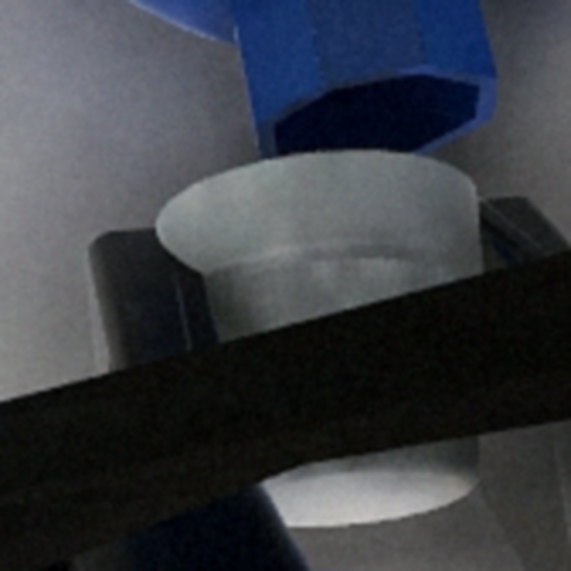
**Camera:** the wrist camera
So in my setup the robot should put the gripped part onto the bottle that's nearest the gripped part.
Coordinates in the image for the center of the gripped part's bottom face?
(313, 207)

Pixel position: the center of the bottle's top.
(375, 121)

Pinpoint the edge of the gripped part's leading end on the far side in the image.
(326, 258)

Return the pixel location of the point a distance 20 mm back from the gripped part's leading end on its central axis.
(349, 453)

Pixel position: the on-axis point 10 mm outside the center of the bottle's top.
(401, 238)

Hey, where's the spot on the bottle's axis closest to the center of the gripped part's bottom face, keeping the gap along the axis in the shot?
(389, 185)

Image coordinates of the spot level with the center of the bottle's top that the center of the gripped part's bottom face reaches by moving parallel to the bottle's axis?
(300, 143)

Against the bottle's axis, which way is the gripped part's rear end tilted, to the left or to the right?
left

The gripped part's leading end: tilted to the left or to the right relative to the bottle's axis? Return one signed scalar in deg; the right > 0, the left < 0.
+3
